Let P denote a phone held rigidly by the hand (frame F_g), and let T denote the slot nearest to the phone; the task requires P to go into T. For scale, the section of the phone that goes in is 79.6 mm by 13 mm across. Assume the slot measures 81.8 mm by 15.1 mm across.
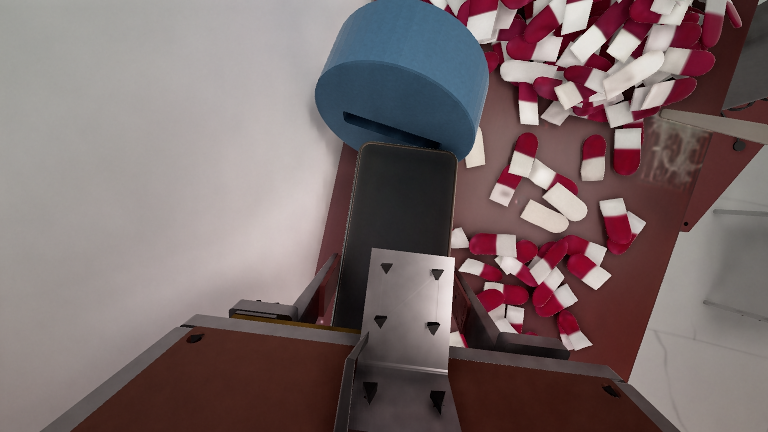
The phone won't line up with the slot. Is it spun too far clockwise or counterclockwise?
It's spun 3.9° too far counterclockwise.
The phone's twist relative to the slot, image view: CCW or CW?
CCW
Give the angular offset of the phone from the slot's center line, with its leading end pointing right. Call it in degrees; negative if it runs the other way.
-9.8
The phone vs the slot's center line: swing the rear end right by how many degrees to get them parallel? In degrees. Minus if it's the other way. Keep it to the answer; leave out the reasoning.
-9.8
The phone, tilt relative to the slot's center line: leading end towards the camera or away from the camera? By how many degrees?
towards, 1.3°
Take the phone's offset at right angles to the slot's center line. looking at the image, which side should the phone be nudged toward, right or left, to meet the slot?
left
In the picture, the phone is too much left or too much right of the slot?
Too much right
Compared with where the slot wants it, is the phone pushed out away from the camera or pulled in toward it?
Pushed out
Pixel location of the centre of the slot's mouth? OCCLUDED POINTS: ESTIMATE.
[391, 132]
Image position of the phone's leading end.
[408, 148]
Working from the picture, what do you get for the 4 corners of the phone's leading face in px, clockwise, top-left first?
[366, 139], [453, 150], [448, 156], [367, 146]
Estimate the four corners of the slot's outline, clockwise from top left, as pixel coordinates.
[342, 110], [443, 143], [436, 152], [344, 122]
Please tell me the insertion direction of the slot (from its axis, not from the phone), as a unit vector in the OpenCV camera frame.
[0.30, -0.94, 0.19]
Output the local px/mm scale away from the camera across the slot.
0.7
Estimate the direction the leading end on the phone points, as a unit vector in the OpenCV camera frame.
[0.13, -0.98, 0.16]
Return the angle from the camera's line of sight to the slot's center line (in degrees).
59.1°
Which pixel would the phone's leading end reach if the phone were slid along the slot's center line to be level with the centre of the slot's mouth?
[411, 141]
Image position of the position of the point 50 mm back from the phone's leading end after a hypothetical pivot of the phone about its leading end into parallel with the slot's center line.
[391, 204]
